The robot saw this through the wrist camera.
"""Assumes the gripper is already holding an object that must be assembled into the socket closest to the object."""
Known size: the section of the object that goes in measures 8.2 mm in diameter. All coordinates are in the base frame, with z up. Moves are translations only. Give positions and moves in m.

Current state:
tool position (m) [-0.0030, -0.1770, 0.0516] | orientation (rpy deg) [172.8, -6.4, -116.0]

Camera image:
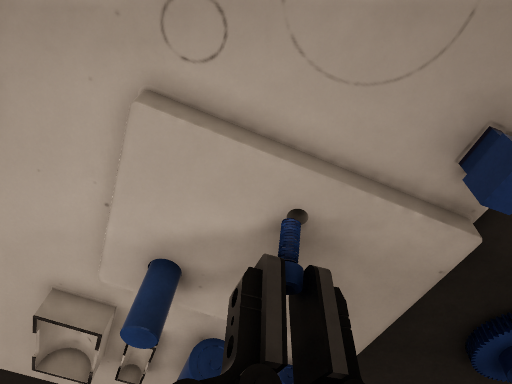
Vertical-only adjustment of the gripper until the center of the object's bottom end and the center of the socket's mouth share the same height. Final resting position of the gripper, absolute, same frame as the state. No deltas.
[-0.0030, -0.1770, 0.0485]
